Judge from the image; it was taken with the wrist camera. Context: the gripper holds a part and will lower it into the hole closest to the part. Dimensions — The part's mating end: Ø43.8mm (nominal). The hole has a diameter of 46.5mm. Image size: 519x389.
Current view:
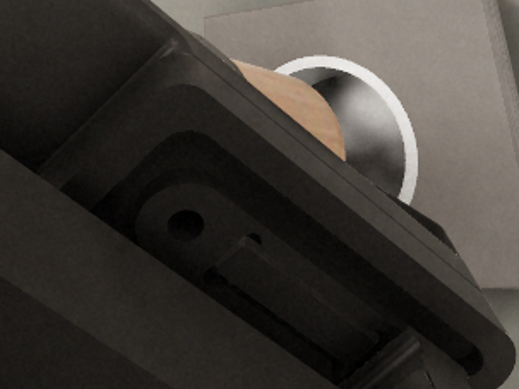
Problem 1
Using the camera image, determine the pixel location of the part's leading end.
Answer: [271, 150]

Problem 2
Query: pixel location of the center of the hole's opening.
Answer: [321, 151]

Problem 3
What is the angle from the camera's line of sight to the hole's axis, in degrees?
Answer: 19 degrees

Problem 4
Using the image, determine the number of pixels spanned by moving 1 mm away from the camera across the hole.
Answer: 3.4

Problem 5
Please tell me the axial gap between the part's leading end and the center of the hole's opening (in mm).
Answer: 1.6 mm

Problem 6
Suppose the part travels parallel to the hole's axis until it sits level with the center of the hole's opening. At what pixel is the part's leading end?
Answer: [274, 151]

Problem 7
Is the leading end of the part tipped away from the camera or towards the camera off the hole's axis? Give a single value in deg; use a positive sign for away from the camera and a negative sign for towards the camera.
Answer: -1

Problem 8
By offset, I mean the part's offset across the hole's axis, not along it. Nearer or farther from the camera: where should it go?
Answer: nearer
